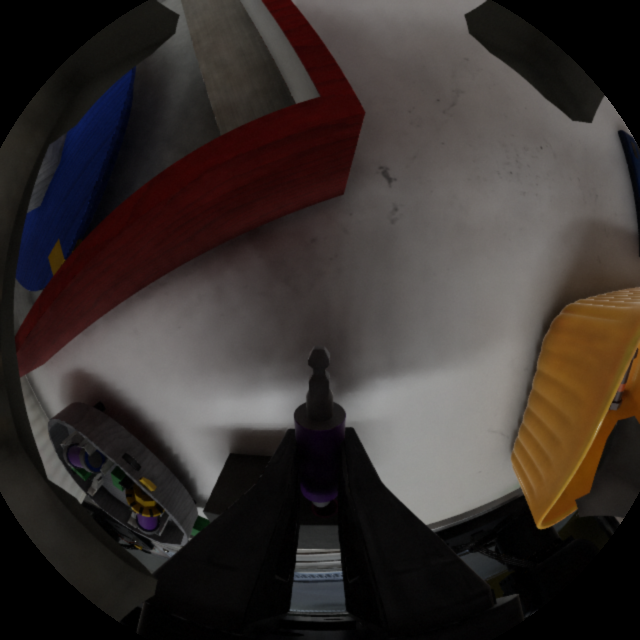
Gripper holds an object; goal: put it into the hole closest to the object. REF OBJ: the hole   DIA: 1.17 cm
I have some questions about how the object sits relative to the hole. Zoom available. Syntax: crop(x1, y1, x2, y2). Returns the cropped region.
crop(280, 450, 380, 550)
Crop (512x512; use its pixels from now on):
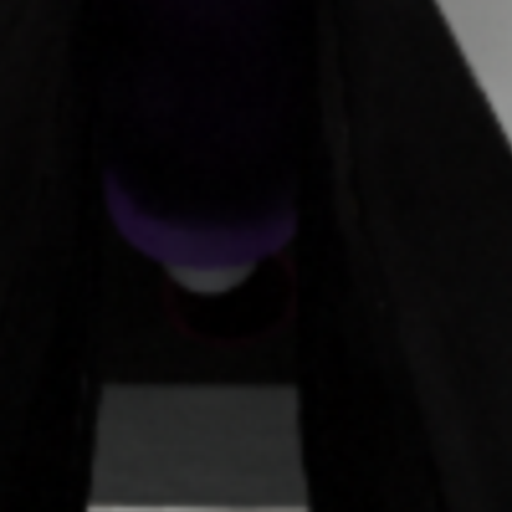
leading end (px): (210, 268)
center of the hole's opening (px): (232, 291)
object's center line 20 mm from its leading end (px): (208, 151)
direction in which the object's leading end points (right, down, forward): [0.01, 0.96, 0.28]
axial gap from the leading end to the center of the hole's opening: 5 mm
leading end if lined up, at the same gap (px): (229, 267)
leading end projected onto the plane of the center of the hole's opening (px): (213, 292)

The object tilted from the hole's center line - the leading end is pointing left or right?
left
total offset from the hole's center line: 2 mm
